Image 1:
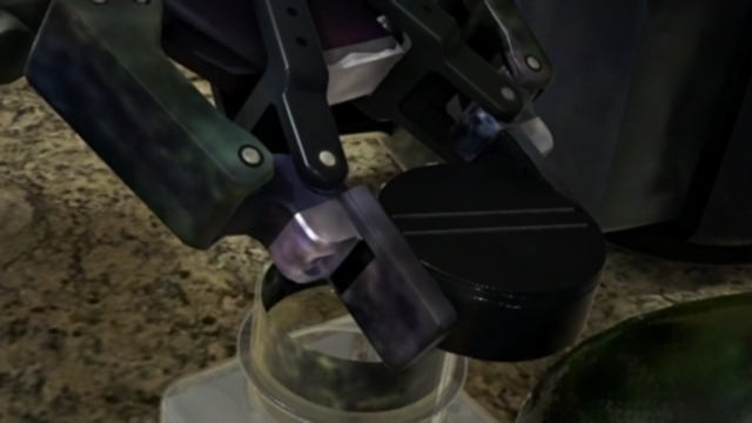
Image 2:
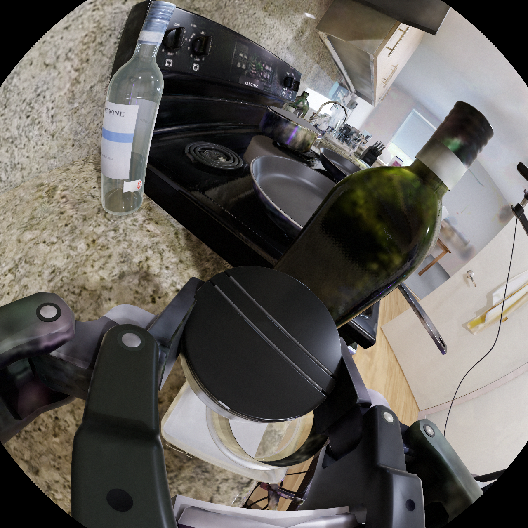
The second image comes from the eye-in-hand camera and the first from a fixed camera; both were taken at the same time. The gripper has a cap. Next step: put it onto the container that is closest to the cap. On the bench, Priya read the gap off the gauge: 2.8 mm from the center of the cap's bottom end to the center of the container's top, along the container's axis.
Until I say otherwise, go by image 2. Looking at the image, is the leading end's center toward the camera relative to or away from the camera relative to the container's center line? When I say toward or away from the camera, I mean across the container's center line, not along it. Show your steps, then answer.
Image 2: leading end at (253, 352), container at (287, 409)
Image 1: leading end at (474, 289), container at (361, 294)
Let g be the gap along the axis, d the offset away from image 2's camera, and s the offset downward in image 2
s ≈ -26.8 mm
In image 2 it looks -10.3 mm out along the axis: 0.51 g + 0.82 d + 0.24 s = -10.3
In image 1 it looks 5.3 mm out along the axis: 0.79 g - 0.61 d + 0.03 s = 5.3
Solving: g = 2.8 mm, d = -6.4 mm
=> Toward

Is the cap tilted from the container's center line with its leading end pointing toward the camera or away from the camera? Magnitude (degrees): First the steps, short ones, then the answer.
Leading end at (253, 352)
20 mm back along its center line: (273, 332)
If it were straight, that would be at (277, 334)
The difference has a component of 2.1 px toward the camera
At about 2.65 px/mm, that's 2.1 / 2.65 = 0.8 mm
Its rear end leans asin(0.8 / 20) = 2° that way, so its leading end points away from the camera
=> Away, 2 deg

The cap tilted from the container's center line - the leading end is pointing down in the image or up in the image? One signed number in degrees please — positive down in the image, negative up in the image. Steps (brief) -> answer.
Leading end at (253, 352)
20 mm back along its center line: (273, 332)
If it were straight, that would be at (277, 334)
The difference has a component of 2.6 px up in the image
At about 3.06 px/mm, that's 2.6 / 3.06 = 0.8 mm
Its rear end leans asin(0.8 / 20) = 2° that way, so its leading end points down in the image
=> 2
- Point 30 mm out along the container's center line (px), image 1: (376, 190)
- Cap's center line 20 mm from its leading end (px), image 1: (492, 220)
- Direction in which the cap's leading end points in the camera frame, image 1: [-0.17, 0.84, 0.51]
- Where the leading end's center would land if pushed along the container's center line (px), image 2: (250, 354)
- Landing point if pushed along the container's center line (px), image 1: (472, 298)
